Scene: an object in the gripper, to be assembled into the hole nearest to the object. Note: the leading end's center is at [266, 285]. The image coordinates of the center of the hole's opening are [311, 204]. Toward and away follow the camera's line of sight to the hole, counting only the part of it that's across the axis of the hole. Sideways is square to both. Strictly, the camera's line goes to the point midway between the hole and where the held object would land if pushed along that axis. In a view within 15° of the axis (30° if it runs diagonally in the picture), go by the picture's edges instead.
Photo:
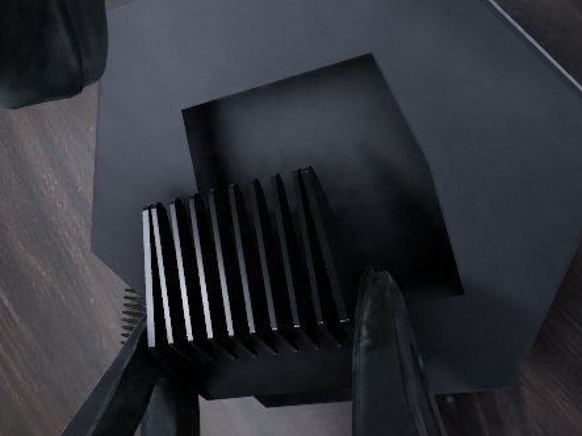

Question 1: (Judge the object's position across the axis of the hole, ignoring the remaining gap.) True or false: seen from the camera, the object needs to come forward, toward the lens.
True
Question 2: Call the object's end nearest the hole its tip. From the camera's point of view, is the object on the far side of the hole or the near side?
The far side
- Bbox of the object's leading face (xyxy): [152, 164, 395, 383]
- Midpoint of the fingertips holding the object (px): [268, 310]
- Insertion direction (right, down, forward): [0.28, -0.37, 0.89]
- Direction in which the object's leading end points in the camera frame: [0.27, -0.37, 0.89]
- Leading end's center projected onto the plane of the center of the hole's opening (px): [273, 274]
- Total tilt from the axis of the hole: 1°
